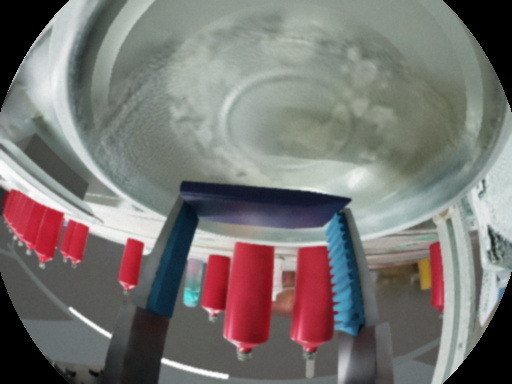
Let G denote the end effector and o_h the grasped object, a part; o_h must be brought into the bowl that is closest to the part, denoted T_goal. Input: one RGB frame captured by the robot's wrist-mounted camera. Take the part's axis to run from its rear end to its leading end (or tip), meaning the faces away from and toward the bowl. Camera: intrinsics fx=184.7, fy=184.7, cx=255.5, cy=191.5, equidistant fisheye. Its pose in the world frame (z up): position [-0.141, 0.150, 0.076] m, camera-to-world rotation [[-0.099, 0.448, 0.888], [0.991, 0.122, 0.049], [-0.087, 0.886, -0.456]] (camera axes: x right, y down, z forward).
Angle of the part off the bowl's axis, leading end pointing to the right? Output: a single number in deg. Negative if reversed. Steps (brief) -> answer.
Leading end at (257, 203)
10 mm back along its center line: (255, 225)
If it were straight, that would be at (255, 225)
The difference has a component of 0.2 px to the left
At about 2.37 px/mm, that's 0.2 / 2.37 = 0.1 mm
Its rear end leans asin(0.1 / 10) = 1° that way, so its leading end points to the right
=> 1
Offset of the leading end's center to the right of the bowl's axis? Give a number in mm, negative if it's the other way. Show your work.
Leading end at (257, 203), bowl at (288, 203)
Gap along the axis ≈ 1.9 mm
Pushed straight in, it lands at (258, 199)
Its miss has a component of 30.2 px to the left
Scale that way ≈ 2.22 px/mm
Offset = 30.2 / 2.22 = 13.6 mm
=> -13.6
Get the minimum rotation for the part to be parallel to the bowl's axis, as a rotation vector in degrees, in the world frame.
[0, -1, 0]
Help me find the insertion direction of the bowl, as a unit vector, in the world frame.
[0.00, 0.00, -1.00]
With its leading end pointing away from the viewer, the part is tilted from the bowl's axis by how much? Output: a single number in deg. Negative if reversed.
-1
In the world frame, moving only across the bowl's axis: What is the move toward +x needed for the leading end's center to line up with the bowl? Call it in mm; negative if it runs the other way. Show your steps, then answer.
Move to the right ≈ 13.6 mm, along [-0.16, 0.99, 0.00]
Move away from the viewer ≈ 3.0 mm, along [0.99, 0.16, 0.00]
x: 13.6 × -0.16 + 3.0 × 0.99 = 0.8 mm
=> 0.8
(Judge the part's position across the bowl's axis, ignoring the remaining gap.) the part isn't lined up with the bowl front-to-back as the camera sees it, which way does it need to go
back, away from the camera
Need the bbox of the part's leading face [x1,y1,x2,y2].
[182, 178, 335, 220]
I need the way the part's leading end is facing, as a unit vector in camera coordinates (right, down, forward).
[0.10, -0.89, 0.44]
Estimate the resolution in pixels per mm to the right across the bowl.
2.2
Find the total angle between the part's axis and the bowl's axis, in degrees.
1
